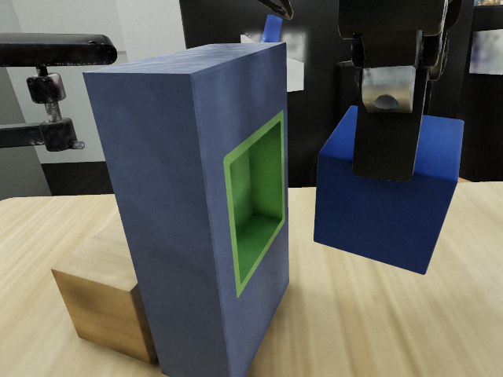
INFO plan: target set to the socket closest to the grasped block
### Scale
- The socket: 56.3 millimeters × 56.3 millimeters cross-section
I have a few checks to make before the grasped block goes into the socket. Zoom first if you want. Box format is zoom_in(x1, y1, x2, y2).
zoom_in(160, 30, 470, 340)
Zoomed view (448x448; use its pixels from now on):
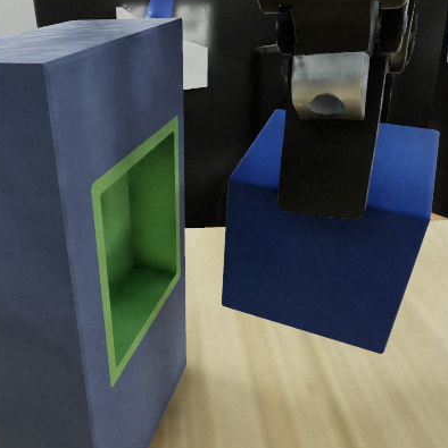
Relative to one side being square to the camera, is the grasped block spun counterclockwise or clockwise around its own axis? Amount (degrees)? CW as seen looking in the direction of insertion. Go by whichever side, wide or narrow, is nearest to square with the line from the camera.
counterclockwise, 35°
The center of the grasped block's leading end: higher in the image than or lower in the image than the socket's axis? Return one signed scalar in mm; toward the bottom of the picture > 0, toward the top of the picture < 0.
-16
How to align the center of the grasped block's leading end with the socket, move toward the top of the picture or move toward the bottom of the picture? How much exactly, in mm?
down, 16 mm
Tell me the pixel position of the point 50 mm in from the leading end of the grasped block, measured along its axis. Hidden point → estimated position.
(408, 240)
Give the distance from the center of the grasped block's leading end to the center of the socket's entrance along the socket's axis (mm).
25 mm
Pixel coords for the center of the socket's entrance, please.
(146, 242)
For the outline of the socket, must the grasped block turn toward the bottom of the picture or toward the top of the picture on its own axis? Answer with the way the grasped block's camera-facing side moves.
up
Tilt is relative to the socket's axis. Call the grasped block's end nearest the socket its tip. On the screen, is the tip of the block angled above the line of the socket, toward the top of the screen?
Yes
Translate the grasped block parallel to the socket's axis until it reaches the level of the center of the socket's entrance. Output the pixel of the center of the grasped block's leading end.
(177, 197)
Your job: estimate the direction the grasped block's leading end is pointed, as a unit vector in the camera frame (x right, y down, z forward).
[-0.88, -0.23, 0.41]
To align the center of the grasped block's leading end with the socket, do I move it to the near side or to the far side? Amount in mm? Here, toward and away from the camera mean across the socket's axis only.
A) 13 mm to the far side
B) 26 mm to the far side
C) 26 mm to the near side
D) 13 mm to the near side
C
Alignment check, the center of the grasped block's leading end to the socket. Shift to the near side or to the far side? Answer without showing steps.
near side
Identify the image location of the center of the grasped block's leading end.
(248, 205)
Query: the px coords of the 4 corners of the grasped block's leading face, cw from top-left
(275, 107), (262, 224), (220, 307), (227, 178)
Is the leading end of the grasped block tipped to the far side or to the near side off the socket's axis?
far side
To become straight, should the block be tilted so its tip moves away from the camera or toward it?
It should be tilted so its tip moves toward the camera.
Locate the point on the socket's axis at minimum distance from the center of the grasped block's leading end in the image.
(226, 254)
